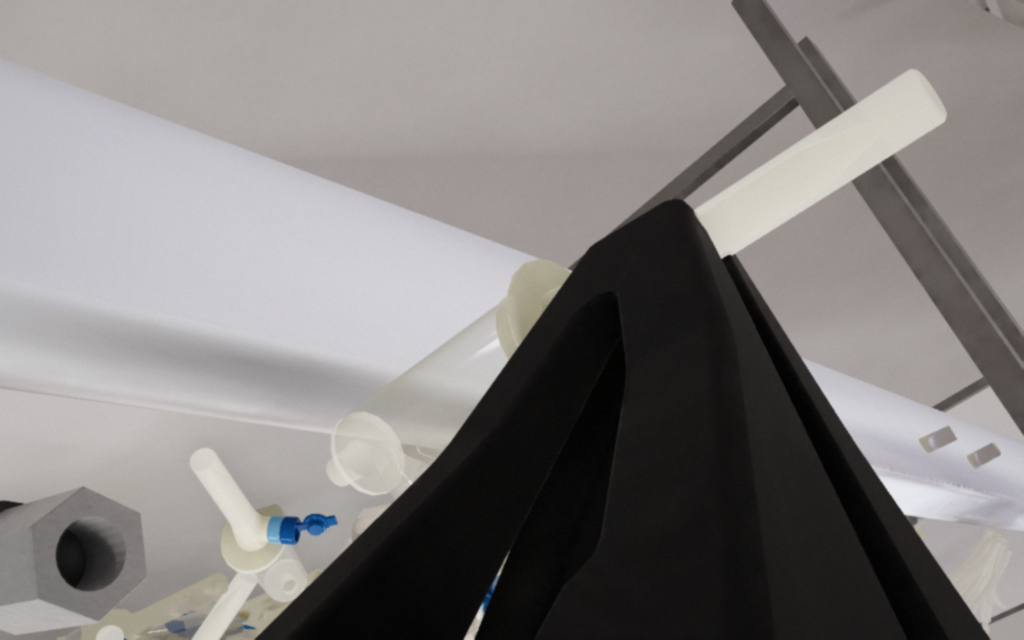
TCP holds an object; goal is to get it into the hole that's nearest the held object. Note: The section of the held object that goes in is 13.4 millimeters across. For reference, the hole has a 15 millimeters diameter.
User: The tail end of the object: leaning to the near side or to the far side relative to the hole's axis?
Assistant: near side
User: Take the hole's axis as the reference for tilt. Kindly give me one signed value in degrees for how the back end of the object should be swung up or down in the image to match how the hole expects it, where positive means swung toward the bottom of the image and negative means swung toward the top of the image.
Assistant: +13°
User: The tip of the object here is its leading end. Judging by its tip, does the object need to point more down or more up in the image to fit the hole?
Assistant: up
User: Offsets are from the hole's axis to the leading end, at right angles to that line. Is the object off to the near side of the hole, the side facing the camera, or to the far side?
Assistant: near
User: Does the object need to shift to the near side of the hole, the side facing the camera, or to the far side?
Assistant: far
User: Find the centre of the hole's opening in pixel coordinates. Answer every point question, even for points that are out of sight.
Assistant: (91, 553)
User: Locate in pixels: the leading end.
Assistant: (339, 471)
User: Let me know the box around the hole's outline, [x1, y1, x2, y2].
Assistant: [55, 516, 125, 591]
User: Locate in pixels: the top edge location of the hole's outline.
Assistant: (85, 516)
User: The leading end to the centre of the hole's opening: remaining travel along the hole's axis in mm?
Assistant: 80 mm
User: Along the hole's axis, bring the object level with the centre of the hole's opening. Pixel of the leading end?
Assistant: (68, 538)
